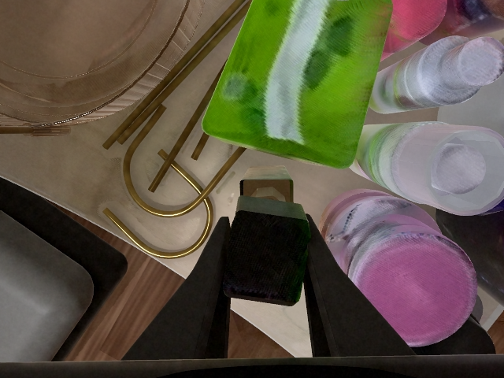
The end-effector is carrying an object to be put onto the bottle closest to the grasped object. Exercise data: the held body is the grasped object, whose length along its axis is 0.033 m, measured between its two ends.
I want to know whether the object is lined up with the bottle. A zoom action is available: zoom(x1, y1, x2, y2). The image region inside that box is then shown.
zoom(210, 180, 330, 300)
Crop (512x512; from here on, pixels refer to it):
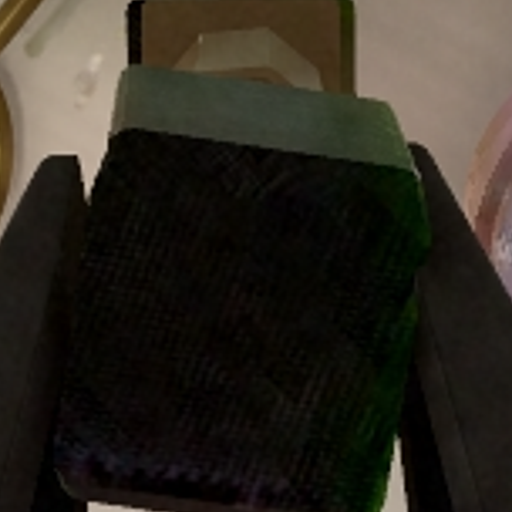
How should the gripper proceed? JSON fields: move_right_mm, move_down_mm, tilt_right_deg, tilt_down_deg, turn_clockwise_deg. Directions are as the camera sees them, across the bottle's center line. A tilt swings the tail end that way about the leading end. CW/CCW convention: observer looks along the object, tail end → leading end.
{"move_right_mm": 0.2, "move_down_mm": 0.3, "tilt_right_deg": -1, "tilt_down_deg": 1, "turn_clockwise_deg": 0}
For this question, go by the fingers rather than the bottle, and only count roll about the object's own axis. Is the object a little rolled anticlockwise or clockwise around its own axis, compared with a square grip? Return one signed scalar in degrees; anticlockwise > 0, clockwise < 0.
-11
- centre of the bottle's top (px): (240, 157)
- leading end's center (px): (235, 234)
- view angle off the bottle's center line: 13 deg
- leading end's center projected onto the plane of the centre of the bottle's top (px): (238, 155)
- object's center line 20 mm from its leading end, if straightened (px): (233, 298)
